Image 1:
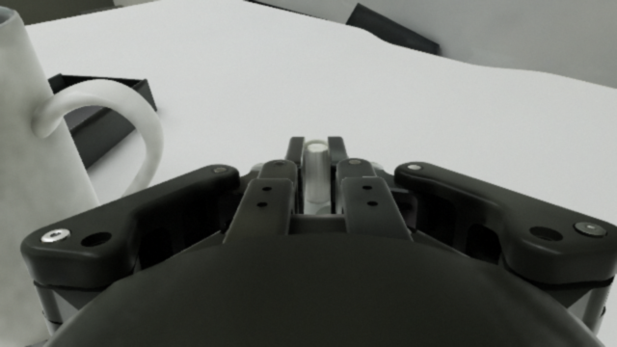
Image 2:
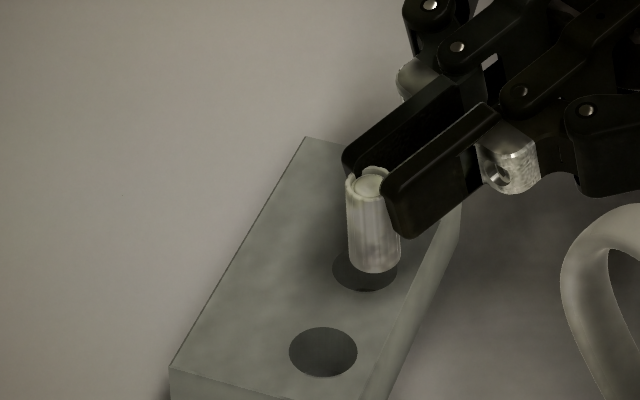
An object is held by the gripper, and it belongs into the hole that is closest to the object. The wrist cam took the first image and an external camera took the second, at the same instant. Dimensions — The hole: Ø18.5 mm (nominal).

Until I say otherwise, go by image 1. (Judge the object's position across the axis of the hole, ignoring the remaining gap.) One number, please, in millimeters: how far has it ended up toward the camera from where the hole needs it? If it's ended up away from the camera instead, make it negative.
-2.5 mm
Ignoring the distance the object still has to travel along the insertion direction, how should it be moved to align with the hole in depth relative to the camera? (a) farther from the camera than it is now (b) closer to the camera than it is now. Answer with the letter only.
b
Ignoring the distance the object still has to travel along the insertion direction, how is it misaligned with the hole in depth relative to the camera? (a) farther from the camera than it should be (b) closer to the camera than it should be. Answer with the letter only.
a
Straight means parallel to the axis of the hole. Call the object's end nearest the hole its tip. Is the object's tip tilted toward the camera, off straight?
Yes.
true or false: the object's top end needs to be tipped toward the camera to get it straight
true
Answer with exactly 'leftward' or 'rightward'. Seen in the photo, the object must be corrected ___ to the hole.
rightward
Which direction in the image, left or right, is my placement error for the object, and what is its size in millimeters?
Left, 7.2 mm
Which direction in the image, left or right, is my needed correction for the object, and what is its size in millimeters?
Right, 7.2 mm
